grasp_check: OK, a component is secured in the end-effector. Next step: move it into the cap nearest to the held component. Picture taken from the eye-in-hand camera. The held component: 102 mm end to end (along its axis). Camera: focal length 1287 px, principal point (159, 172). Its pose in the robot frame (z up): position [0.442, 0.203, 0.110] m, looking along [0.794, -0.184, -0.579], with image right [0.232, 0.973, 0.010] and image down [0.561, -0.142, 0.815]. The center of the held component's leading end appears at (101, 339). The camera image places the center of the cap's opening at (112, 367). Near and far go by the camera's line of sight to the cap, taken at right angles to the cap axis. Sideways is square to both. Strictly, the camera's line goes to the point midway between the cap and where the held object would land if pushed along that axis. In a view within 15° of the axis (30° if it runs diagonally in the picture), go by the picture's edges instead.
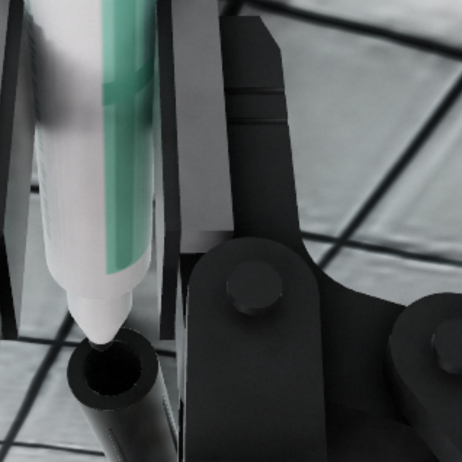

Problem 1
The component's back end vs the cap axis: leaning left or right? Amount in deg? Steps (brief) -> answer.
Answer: Leading end at (101, 339)
50 mm back along its center line: (96, 166)
If it were straight, that would be at (32, 163)
The difference has a component of 58.1 px right
At about 7.58 px/mm, that's 58.1 / 7.58 = 7.7 mm
Its back end leans asin(7.7 / 50) = 9° that way, so its leading end points left
Final answer: Right, 9°

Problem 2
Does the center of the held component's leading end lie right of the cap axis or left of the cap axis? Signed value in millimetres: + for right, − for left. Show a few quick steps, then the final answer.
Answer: Leading end at (101, 339), cap at (112, 367)
Gap along the axis ≈ 9.9 mm
Pushed straight in, it lands at (111, 367)
Its miss has a component of 0.1 px left
Scale that way ≈ 5.9 px/mm
Offset = 0.1 / 5.9 = 0.0 mm
Final answer: 0.0

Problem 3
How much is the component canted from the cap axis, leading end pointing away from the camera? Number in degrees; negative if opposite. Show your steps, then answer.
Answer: Leading end at (101, 339)
50 mm back along its center line: (96, 166)
If it were straight, that would be at (32, 163)
The difference has a component of 22.0 px toward the camera
At about 5.98 px/mm, that's 22.0 / 5.98 = 3.7 mm
Its back end leans asin(3.7 / 50) = 4° that way, so its leading end points away from the camera
Final answer: 4

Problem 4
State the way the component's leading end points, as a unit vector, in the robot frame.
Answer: [0.97, -0.26, -0.02]

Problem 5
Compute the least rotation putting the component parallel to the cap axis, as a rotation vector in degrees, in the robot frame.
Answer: [0, -1, 10]

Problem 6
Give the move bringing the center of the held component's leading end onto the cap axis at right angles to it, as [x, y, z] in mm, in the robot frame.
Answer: [0.0, 0.1, 0.1]

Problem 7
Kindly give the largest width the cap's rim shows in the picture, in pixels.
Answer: 60 px

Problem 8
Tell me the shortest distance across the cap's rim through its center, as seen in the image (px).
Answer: 53 px

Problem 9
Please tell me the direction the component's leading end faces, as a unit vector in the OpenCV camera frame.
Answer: [-0.02, 0.56, 0.82]

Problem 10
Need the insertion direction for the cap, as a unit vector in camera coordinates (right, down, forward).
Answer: [0.15, 0.57, 0.81]

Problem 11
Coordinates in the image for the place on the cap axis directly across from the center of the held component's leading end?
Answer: (101, 340)
